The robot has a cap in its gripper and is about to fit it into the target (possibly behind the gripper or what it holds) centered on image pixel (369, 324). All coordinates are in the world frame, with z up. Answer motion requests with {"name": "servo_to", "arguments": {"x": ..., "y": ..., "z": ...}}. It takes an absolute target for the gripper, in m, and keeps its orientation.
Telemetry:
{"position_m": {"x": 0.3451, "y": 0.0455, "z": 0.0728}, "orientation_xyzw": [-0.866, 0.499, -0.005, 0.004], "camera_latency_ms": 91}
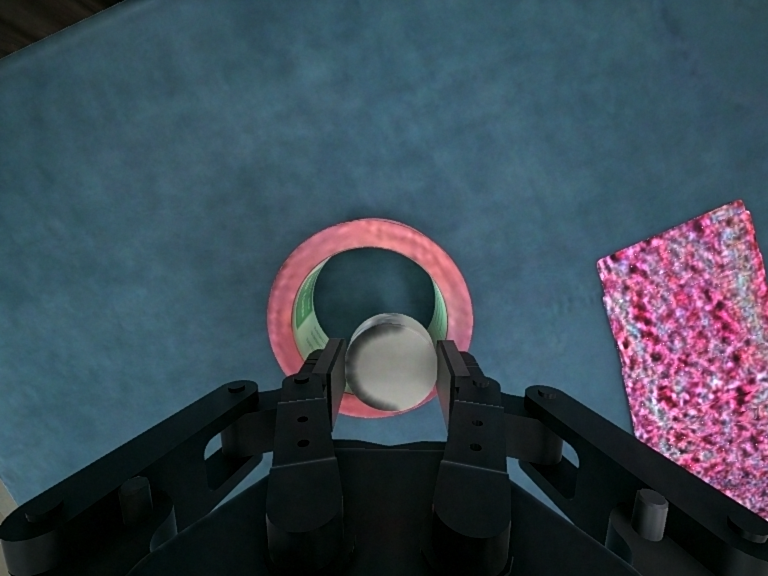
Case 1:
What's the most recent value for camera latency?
91 ms

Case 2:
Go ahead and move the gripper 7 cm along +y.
{"name": "servo_to", "arguments": {"x": 0.3451, "y": 0.1155, "z": 0.0728}}
